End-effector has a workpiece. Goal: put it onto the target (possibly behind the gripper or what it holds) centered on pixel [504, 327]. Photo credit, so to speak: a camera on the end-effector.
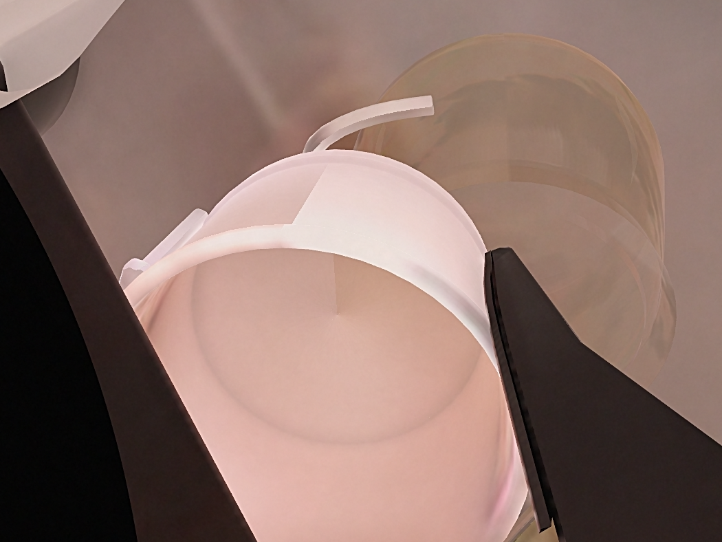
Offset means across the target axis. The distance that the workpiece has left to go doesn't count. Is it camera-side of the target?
Yes.
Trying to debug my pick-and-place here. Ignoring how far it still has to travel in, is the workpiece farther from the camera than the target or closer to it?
Closer
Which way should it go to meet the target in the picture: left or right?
Right
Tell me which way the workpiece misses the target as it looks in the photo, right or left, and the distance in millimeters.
Left, 36 millimeters
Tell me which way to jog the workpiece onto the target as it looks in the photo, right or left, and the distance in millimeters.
Right, 36 millimeters
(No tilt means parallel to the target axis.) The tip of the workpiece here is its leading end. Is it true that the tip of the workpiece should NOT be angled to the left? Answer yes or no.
yes
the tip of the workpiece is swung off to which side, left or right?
left
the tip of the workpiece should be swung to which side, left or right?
right
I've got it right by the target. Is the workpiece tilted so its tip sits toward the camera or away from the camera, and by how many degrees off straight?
Tip away from the camera, 10°
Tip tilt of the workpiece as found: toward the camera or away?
As found, the tip is tilted 10° away from the camera.
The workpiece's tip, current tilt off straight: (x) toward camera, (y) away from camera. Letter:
y
